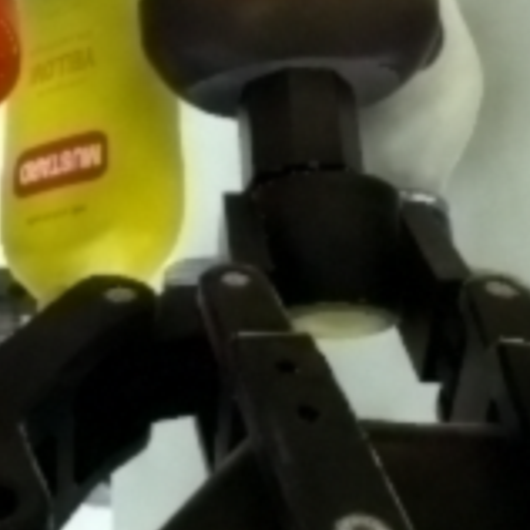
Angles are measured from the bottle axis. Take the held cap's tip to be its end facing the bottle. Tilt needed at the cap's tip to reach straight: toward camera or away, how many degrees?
Toward, 4°

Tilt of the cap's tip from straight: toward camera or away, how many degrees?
Away, 4°

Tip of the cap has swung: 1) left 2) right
2

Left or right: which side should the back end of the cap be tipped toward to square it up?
Right

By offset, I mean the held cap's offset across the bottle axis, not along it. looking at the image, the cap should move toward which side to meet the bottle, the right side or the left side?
the left side

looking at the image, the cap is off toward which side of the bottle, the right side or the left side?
the right side

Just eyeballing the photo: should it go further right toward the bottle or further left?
It should go further left.
